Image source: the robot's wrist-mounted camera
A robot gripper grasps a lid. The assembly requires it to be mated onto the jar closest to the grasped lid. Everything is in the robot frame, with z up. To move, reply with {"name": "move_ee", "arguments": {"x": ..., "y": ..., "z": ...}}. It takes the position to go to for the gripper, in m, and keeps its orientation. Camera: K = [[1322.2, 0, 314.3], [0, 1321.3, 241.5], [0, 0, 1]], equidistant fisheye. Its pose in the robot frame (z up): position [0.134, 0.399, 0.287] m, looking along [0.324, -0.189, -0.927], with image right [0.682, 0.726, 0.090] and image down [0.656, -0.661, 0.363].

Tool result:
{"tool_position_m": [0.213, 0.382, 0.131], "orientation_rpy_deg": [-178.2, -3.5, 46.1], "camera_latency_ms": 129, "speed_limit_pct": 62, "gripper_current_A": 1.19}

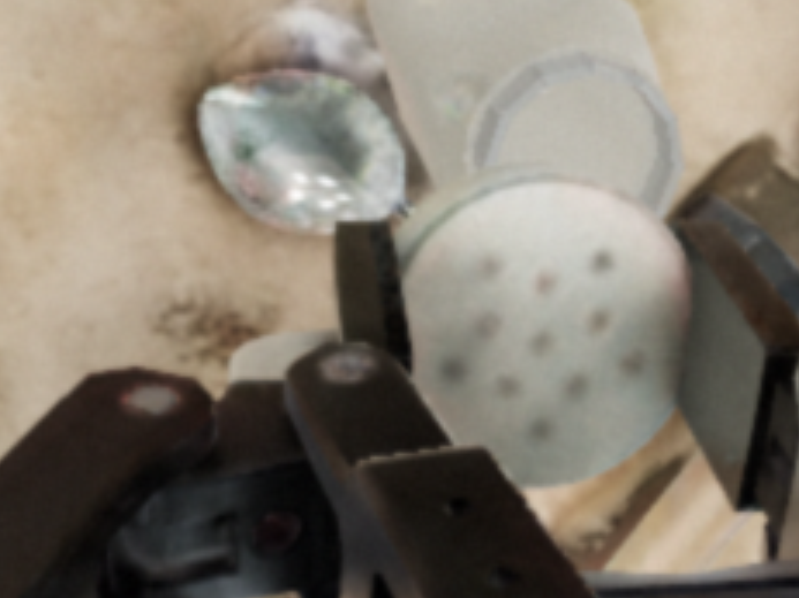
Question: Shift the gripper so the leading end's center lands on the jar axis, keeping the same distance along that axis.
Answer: {"name": "move_ee", "arguments": {"x": 0.225, "y": 0.401, "z": 0.131}}
